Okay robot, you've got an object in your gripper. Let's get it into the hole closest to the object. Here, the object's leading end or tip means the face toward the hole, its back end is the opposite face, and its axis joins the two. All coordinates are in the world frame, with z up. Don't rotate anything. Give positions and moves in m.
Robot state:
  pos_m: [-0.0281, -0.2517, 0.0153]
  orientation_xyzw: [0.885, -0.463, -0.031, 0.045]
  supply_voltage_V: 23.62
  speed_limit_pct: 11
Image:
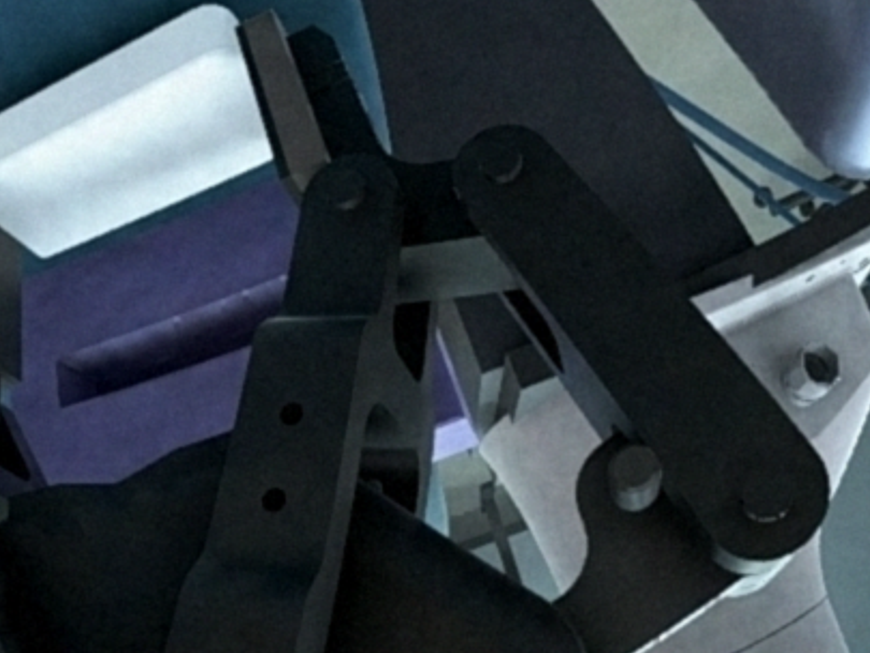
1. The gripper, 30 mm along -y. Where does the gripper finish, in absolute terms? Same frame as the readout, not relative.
[-0.0281, -0.2817, 0.0153]
